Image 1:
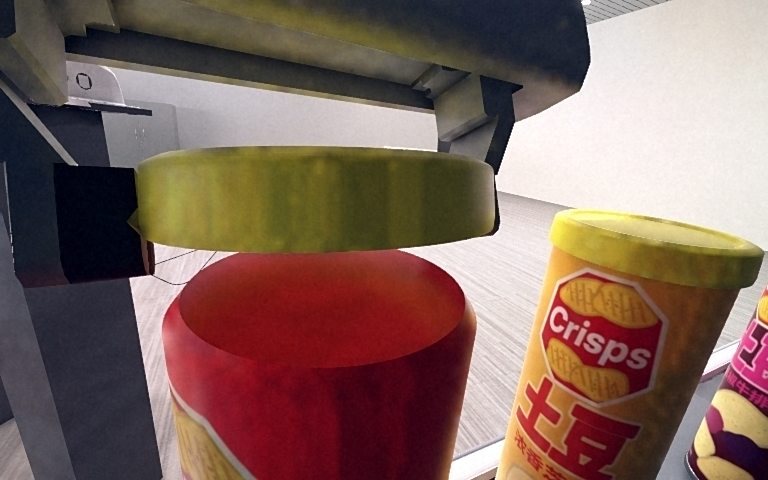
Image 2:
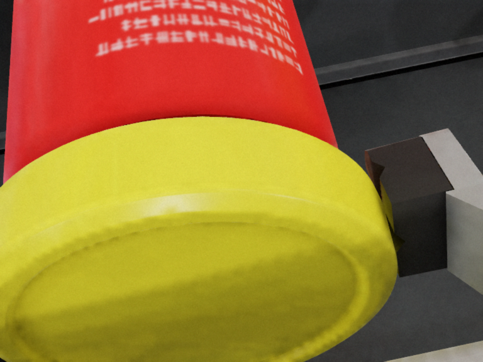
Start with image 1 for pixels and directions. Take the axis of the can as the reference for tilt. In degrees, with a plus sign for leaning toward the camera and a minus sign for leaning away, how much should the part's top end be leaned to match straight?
+8°

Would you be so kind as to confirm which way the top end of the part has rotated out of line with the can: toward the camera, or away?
Away

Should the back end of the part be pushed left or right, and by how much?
Right, 3°

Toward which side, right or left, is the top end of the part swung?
left

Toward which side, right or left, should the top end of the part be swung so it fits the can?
right

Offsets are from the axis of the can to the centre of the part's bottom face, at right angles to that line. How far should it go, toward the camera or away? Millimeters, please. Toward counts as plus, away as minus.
+4 mm

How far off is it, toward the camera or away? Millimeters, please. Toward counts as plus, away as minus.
-4 mm
